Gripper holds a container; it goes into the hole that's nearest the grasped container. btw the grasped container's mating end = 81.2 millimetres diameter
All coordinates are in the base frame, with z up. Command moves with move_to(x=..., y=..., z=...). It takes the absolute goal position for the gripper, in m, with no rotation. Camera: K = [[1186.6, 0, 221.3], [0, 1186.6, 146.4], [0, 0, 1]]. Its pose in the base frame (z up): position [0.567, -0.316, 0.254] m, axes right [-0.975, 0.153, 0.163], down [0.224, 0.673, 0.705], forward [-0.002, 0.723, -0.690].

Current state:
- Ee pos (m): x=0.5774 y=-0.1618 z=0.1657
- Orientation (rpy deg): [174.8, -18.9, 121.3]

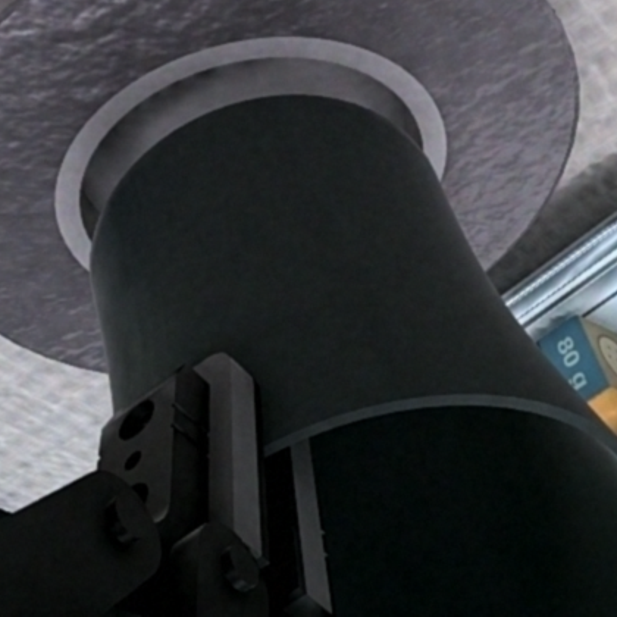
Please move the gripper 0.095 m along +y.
move_to(x=0.5774, y=-0.0668, z=0.1657)
